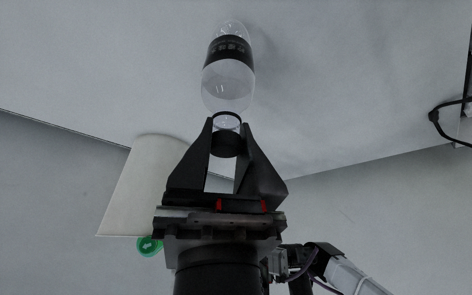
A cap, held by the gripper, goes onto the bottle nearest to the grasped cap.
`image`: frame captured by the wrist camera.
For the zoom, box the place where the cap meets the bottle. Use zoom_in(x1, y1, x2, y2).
zoom_in(180, 100, 280, 200)
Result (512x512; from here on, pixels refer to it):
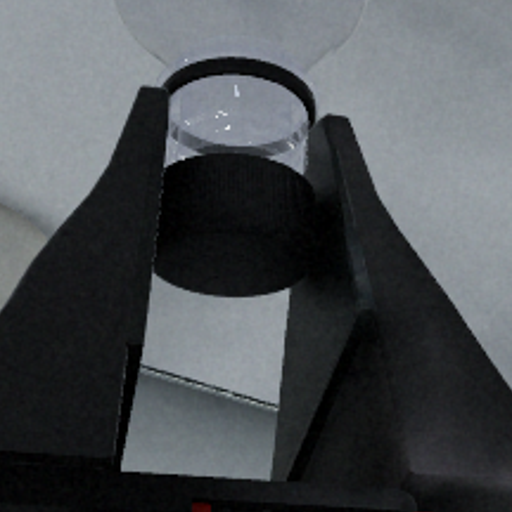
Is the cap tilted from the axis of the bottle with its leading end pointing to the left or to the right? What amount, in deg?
left, 0.1°
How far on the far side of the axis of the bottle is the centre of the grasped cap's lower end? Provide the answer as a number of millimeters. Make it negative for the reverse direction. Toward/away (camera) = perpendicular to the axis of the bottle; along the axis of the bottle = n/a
-1.9
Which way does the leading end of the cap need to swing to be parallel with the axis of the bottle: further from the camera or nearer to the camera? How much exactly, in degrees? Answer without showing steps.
0.0°
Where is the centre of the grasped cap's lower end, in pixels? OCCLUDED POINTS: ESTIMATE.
[232, 196]
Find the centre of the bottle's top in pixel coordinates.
[233, 176]
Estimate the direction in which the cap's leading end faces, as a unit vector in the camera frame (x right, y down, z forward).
[0.02, -0.89, 0.46]
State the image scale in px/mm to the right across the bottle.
5.4
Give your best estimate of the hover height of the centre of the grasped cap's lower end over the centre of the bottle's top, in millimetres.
5.4 mm
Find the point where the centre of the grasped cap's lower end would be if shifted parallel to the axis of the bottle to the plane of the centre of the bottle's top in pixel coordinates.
[233, 171]
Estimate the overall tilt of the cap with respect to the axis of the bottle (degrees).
0.1°
